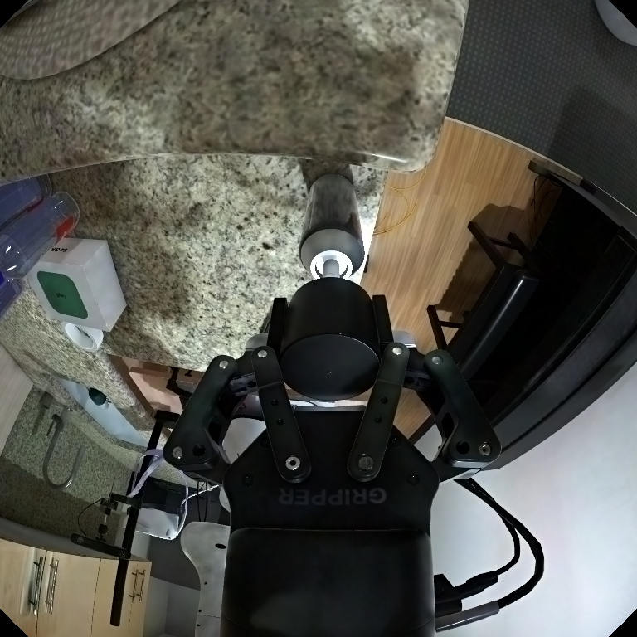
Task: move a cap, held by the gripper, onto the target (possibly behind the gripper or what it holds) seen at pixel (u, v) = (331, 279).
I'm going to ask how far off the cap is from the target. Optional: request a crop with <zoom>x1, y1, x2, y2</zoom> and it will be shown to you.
<zoom>270, 270, 420, 420</zoom>
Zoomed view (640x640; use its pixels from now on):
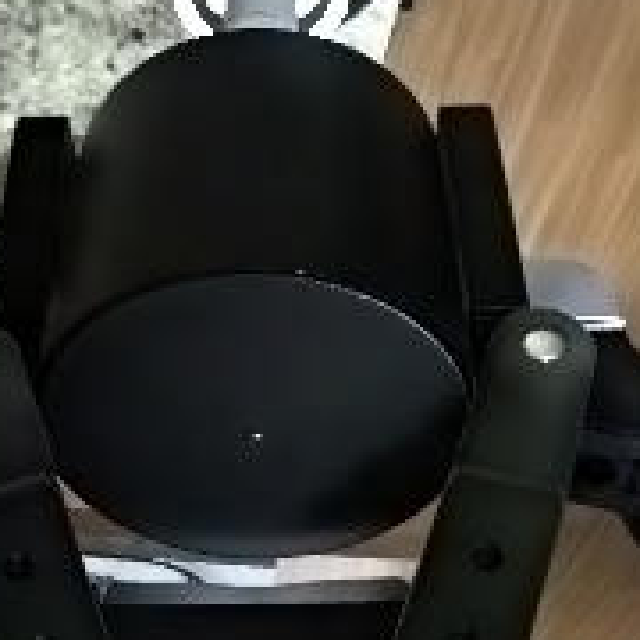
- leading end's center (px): [261, 182]
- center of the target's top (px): [260, 40]
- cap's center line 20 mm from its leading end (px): [258, 278]
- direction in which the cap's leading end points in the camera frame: [0.05, -0.63, 0.77]
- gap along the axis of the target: 32.2 mm
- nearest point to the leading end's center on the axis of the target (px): [257, 180]
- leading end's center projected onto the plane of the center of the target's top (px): [263, 43]

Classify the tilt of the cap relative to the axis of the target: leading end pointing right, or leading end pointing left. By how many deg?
0.4° right

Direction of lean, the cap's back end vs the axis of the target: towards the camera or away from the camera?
towards

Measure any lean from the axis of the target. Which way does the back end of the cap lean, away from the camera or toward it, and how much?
Toward the camera, 5.7 degrees.

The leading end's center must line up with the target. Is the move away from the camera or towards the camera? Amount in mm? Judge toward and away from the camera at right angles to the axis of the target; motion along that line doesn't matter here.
0.5 mm towards
